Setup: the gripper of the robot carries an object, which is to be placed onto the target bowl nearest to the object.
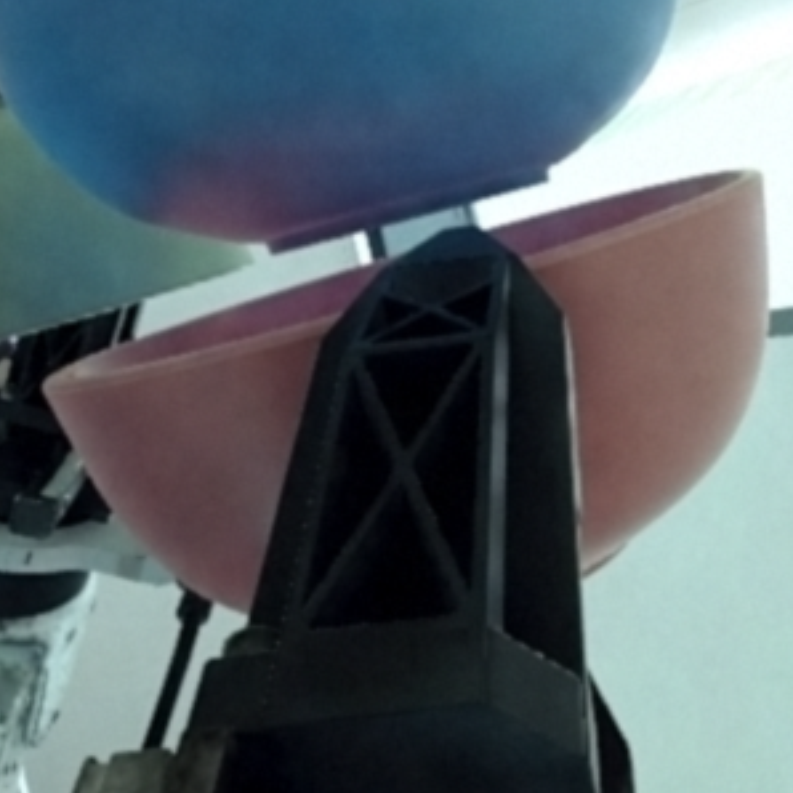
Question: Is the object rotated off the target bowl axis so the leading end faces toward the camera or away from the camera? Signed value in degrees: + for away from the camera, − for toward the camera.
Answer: -1.2
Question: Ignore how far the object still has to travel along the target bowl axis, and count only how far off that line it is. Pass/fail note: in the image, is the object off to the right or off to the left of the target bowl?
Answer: Off to the left
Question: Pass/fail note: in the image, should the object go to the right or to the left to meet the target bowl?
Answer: To the right
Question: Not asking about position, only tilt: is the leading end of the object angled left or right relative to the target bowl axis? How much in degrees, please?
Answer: left, 1.2°
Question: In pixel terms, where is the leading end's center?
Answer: [420, 261]
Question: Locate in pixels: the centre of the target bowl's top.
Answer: [413, 218]
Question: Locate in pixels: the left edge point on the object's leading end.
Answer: [60, 367]
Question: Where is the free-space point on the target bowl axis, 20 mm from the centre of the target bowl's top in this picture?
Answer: [440, 322]
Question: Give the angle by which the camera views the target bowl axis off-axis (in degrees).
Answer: 89.7°
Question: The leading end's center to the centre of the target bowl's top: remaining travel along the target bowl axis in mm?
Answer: 8.2 mm
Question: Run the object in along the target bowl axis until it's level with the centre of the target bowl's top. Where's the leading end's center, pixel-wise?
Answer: [409, 219]
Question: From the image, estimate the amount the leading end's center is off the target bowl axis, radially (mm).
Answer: 3.9 mm
